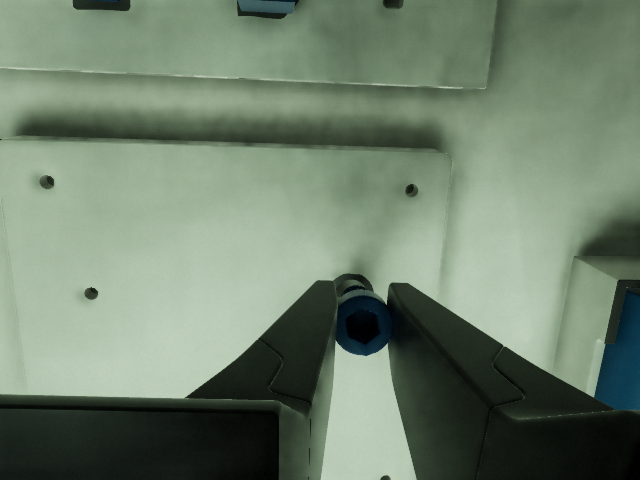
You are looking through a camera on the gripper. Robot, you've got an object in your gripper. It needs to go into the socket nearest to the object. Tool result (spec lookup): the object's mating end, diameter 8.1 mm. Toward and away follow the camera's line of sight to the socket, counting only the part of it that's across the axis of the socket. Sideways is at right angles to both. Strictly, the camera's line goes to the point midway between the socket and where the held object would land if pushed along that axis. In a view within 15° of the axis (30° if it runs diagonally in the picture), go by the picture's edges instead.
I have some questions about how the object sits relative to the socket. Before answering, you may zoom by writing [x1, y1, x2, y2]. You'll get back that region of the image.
[290, 270, 440, 420]
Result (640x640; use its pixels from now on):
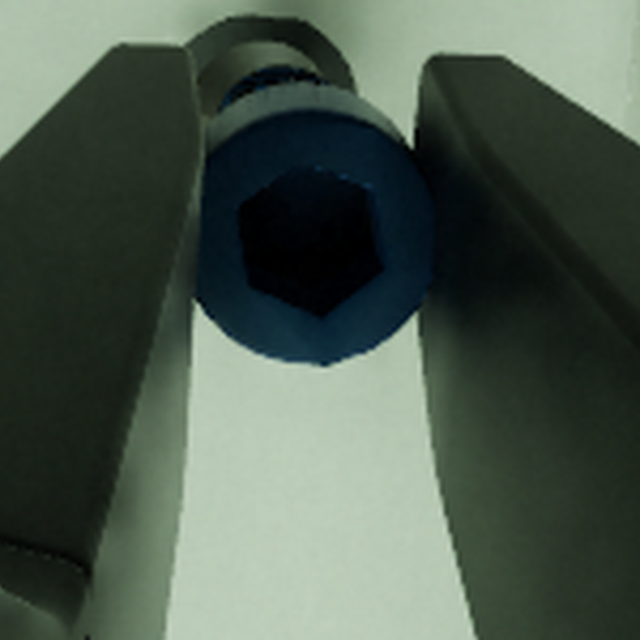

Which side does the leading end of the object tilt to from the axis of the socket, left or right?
right

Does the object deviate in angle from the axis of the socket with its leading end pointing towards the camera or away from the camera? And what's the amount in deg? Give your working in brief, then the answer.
If it were straight, the object would be seen about 25° from end-on
It's seen about 11° from end-on
Its rear end leans 25 - 11 = 14° towards the camera, so its leading end points away from the camera
Answer: 14 degrees away
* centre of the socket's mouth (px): (258, 108)
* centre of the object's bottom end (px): (281, 129)
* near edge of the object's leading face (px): (256, 67)
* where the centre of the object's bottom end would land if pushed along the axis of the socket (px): (268, 97)
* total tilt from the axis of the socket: 14 degrees
